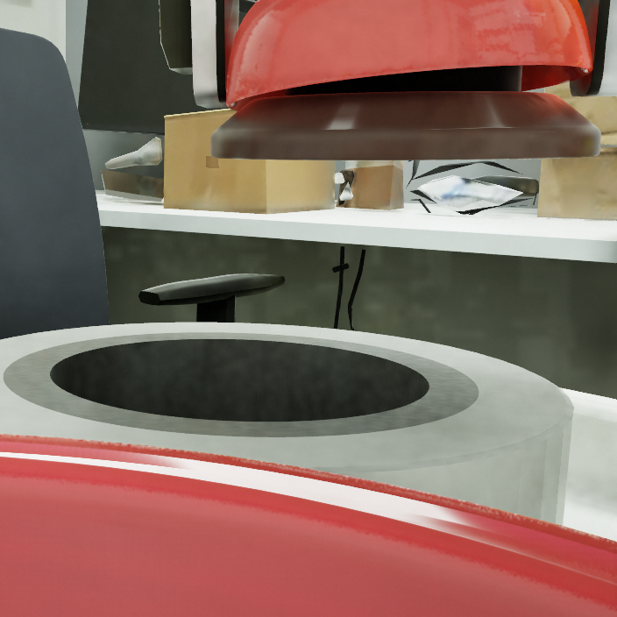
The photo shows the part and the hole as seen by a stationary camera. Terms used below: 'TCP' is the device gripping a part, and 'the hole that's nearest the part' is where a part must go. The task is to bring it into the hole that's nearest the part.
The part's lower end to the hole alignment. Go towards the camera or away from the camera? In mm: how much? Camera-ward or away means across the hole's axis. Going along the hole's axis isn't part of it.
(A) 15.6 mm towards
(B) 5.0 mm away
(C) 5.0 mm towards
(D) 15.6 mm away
C

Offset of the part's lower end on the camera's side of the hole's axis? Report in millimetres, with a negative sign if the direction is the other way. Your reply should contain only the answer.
-5.0

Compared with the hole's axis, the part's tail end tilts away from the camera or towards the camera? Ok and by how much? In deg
Towards, 1°

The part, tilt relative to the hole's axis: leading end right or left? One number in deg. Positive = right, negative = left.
+1

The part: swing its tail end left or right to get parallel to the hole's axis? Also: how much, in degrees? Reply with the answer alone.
Right, 1°

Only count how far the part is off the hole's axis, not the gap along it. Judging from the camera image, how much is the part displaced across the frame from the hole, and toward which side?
29.2 mm toward the right

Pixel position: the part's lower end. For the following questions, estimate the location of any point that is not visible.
[396, 155]

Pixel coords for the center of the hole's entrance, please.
[237, 372]

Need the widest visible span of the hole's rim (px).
378 px

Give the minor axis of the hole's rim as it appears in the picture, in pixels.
82 px

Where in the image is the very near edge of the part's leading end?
[413, 160]

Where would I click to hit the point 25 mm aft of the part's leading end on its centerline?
[401, 21]

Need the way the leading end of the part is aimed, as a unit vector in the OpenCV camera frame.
[0.01, 0.98, 0.20]

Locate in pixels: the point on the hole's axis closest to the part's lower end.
[244, 153]

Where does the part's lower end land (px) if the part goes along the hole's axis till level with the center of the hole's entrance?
[384, 374]

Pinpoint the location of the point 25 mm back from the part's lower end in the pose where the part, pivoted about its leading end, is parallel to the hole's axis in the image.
[404, 21]
